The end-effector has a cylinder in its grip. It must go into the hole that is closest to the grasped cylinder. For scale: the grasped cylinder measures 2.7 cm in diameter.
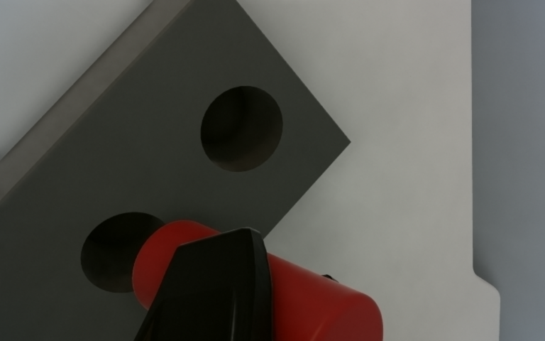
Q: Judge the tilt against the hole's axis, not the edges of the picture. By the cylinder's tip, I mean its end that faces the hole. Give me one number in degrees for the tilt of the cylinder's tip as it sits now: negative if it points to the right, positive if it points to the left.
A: +19.8°
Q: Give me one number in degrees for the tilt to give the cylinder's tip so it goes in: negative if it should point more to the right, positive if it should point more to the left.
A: -19.8°
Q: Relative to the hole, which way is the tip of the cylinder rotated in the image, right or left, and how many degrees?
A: Left, 19.8 degrees
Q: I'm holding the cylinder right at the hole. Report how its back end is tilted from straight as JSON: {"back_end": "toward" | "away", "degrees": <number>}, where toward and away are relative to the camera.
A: {"back_end": "toward", "degrees": 1.9}
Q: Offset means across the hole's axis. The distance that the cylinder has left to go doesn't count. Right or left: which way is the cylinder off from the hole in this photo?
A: It's off to the right.
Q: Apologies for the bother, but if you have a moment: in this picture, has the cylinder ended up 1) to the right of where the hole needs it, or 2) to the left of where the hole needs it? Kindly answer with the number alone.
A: 1
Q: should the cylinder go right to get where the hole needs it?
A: no
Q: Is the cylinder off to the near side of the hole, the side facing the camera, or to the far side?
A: near
